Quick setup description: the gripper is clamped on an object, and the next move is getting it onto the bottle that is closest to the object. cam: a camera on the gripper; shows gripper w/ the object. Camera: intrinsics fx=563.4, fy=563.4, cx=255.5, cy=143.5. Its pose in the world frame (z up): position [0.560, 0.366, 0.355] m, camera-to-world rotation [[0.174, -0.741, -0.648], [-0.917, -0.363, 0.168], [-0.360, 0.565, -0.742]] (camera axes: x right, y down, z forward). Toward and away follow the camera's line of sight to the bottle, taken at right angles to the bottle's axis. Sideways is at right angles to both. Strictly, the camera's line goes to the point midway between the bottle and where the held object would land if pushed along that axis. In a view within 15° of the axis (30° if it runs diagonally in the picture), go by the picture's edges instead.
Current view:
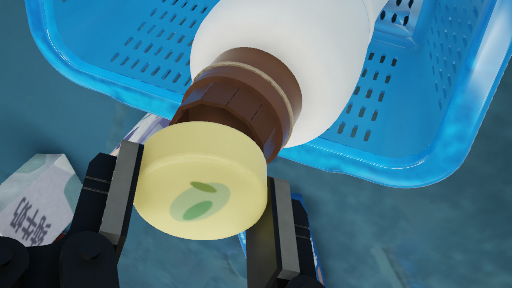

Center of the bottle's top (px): [215, 145]
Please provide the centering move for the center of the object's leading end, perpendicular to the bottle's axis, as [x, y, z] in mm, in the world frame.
[-0.1, 0.5, 0.0]
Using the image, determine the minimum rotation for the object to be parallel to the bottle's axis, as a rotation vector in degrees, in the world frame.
[-22, 4, 0]
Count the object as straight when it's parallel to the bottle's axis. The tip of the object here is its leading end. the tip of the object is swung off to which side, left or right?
left
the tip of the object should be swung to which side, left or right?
right
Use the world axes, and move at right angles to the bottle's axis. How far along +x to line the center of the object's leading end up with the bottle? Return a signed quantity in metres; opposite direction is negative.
0.000
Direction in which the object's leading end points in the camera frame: [0.00, -0.71, 0.70]
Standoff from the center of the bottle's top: 0.011 m
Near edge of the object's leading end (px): [230, 124]
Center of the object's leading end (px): [202, 165]
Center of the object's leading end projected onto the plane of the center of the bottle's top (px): [217, 145]
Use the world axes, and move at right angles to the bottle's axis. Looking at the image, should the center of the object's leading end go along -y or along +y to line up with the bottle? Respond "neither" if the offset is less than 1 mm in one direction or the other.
neither
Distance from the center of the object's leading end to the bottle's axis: 0.000 m
